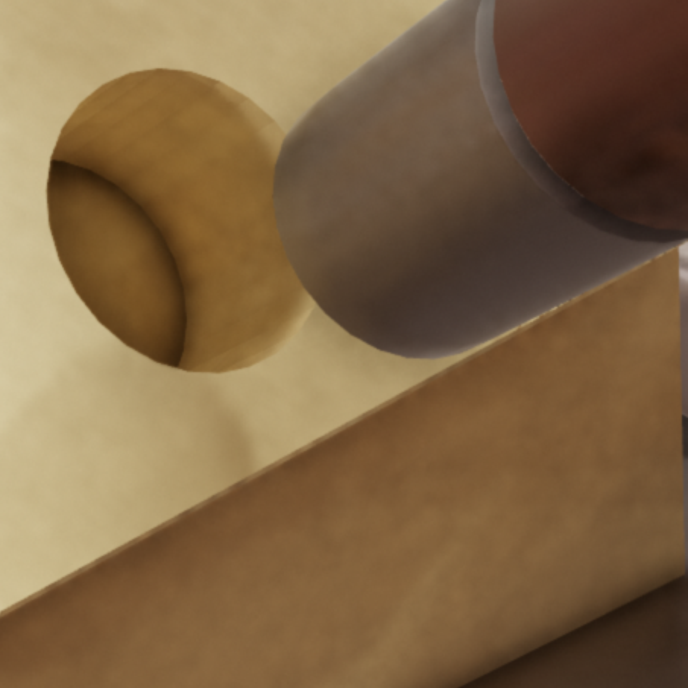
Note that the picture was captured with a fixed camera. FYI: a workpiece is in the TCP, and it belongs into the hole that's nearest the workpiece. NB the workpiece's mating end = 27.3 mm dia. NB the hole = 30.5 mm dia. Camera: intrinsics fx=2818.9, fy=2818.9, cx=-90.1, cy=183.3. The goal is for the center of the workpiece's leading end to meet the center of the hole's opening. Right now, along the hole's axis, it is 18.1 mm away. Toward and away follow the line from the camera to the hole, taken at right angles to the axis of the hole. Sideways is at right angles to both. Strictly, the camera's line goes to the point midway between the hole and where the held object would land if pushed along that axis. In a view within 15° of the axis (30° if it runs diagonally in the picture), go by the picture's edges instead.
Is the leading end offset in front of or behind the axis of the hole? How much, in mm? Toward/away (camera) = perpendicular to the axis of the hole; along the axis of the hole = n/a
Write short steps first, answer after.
Leading end at (390, 226), hole at (189, 218)
Gap along the axis ≈ 18.1 mm
Pushed straight in, it lands at (287, 280)
Its miss has a component of 54.2 px away from the viewer
Scale that way ≈ 8.51 px/mm
Offset = 54.2 / 8.51 = 6.4 mm
=> Behind, 6.4 mm
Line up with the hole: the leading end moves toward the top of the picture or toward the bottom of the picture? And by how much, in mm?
Up, 9.9 mm
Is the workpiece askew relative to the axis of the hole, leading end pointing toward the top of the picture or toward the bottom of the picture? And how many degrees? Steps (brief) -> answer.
Leading end at (390, 226)
30 mm back along its center line: (586, 103)
If it were straight, that would be at (591, 119)
The difference has a component of 16.9 px toward the top of the picture
At about 12.23 px/mm, that's 16.9 / 12.23 = 1.4 mm
Its tail end leans asin(1.4 / 30) = 3° that way, so its leading end points toward the bottom of the picture
=> Down, 3°
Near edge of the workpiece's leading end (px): (289, 284)
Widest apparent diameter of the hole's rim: 320 px
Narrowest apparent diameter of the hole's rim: 262 px
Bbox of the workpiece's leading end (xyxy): [264, 92, 512, 364]
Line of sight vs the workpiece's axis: 39°
